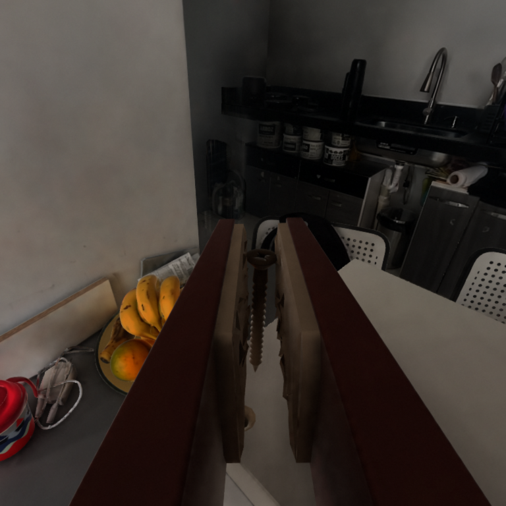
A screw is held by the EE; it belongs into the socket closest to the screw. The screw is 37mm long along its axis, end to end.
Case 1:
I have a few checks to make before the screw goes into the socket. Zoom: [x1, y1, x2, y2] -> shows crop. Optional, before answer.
[160, 230, 390, 460]
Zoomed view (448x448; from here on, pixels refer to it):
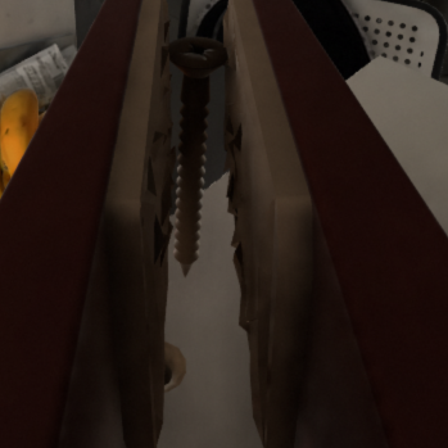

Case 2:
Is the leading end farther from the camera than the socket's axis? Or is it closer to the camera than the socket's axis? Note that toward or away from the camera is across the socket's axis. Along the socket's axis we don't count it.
Farther

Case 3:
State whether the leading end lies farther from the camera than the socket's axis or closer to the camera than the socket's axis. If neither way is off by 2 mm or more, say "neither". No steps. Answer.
Farther

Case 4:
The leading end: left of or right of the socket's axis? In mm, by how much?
2.9 mm right

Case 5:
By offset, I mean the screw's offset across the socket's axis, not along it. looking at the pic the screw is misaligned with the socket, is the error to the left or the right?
to the right

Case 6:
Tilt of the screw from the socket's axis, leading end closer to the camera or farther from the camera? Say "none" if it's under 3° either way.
Closer

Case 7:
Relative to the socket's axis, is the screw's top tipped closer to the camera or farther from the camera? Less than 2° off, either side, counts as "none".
Farther

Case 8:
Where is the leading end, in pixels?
(184,278)

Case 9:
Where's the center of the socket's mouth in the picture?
(160,366)

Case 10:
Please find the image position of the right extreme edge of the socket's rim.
(182,367)

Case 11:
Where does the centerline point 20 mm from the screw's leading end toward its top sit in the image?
(191,166)

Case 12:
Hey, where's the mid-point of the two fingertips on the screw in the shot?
(197,71)

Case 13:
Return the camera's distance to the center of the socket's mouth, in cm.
10.1 cm

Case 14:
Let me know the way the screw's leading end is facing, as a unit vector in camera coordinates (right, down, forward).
[-0.04, 0.89, 0.46]

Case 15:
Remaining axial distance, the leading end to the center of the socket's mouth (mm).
14.9 mm

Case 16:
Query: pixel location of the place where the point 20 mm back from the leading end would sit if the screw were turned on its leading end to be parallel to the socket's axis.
(191,175)

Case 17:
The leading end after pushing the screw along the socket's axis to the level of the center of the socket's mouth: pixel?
(181,339)
